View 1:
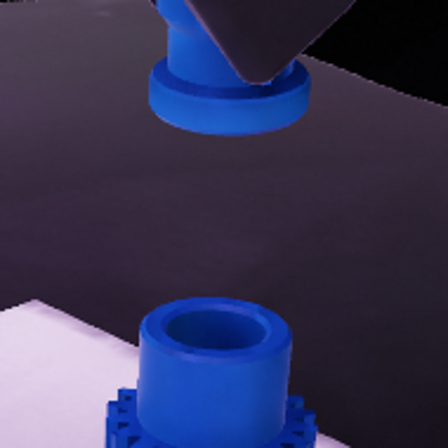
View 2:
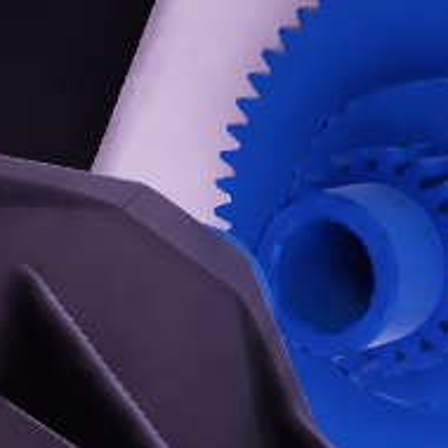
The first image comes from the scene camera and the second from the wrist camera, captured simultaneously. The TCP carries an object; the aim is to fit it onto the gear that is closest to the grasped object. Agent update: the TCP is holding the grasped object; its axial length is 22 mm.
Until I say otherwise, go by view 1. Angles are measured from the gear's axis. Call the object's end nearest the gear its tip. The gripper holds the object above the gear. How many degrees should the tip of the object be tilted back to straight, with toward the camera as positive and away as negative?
+6°
